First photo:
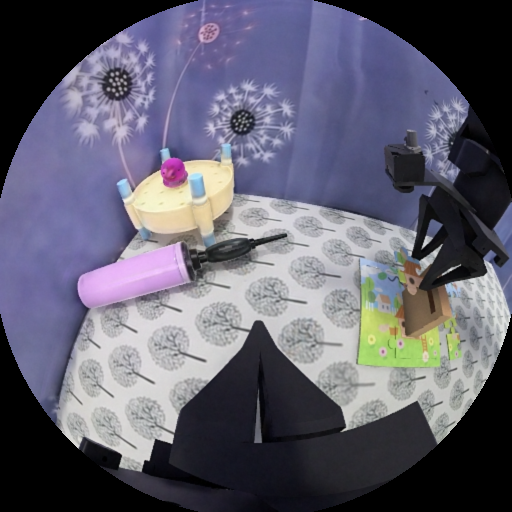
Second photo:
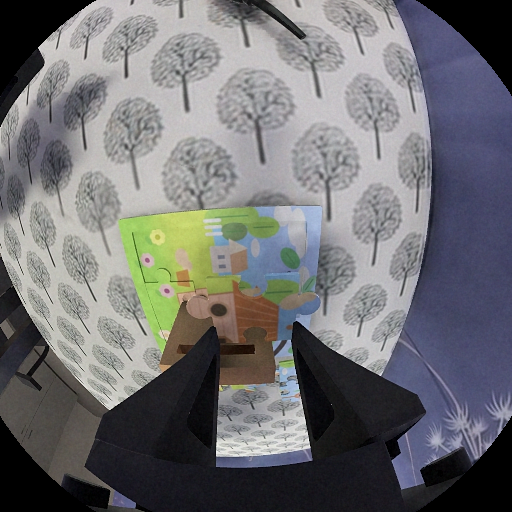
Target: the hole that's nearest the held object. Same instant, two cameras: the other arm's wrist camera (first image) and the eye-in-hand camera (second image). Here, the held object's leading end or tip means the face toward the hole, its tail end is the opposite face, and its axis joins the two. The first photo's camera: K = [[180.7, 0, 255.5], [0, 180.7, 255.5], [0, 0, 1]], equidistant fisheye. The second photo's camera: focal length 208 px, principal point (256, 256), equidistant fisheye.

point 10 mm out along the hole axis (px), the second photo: (212, 338)
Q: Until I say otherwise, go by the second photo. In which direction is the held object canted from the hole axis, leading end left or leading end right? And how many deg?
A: 0°
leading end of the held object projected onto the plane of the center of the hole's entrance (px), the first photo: (427, 275)
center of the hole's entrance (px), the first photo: (429, 294)
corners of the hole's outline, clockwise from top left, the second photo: (178, 344), (254, 344), (255, 353), (176, 353)
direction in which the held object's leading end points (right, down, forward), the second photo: [0.01, 0.91, 0.41]
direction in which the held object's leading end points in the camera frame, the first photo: [0.95, 0.26, -0.18]
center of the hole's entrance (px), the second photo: (215, 349)
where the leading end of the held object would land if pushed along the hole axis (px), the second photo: (255, 352)
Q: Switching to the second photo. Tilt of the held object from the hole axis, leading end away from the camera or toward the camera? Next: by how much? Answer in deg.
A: away, 1°
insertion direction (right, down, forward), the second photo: [0.01, 0.92, 0.40]
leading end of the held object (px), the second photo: (255, 341)
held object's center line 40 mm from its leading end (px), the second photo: (254, 279)
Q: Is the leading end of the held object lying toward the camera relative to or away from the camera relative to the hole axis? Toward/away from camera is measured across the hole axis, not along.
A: toward
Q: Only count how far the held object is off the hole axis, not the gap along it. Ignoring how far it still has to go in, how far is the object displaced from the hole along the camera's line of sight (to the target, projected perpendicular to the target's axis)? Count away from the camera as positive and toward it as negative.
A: -5.7 mm
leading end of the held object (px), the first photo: (422, 273)
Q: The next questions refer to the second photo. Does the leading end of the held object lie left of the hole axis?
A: no
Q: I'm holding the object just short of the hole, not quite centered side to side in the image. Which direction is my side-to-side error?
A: Rightward.
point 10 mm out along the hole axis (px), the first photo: (424, 292)
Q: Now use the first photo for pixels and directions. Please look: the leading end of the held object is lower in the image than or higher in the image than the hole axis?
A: higher
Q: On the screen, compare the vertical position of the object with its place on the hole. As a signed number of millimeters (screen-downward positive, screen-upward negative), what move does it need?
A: +19.4 mm
